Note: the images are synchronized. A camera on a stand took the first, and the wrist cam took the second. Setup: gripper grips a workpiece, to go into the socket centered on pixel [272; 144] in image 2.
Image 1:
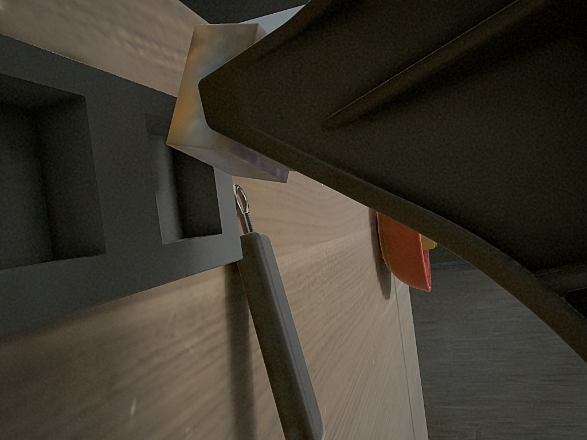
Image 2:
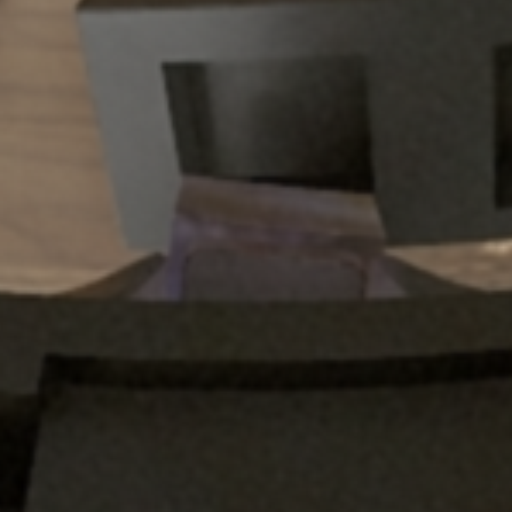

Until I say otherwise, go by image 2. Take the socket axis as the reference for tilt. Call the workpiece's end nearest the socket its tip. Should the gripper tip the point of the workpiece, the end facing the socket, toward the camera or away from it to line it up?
Toward the camera
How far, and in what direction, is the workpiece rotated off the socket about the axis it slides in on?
13 degrees clockwise
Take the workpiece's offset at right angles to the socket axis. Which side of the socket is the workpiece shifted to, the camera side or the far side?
The far side, 19.1 mm.
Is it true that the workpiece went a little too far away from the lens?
Yes
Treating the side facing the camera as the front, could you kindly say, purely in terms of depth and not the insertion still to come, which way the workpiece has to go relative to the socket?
Toward the front
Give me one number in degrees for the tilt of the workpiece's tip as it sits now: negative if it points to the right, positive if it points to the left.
+4°
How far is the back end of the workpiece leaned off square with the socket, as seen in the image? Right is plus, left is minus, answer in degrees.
4°
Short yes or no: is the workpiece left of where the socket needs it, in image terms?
No
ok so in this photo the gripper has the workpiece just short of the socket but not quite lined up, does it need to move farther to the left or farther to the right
farther to the left
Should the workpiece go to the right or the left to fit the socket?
It should go to the left.
